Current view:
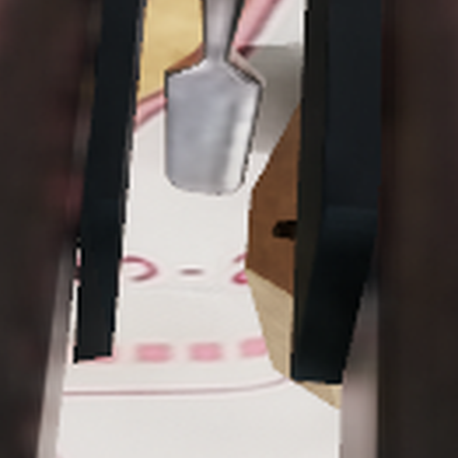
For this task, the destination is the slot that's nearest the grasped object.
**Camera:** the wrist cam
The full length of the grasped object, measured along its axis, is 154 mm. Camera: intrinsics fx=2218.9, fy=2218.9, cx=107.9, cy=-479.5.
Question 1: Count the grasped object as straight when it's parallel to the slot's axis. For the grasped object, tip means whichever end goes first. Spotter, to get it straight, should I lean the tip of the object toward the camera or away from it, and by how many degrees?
Toward the camera, 3°

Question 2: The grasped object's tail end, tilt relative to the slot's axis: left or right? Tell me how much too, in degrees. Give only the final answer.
Right, 10 degrees

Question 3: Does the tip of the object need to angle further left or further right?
Further right

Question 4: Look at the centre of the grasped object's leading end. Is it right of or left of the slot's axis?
Left

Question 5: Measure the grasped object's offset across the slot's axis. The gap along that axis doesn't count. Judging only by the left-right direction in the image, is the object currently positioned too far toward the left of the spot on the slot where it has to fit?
Yes
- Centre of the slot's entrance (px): [316, 230]
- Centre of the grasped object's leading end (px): [202, 193]
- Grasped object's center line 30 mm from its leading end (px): [220, 22]
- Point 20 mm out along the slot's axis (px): [292, 126]
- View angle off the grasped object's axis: 27 degrees
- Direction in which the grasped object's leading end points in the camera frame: [-0.02, 0.68, 0.73]
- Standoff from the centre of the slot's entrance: 11.6 mm
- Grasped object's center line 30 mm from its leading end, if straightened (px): [150, 19]
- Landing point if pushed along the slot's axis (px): [220, 250]
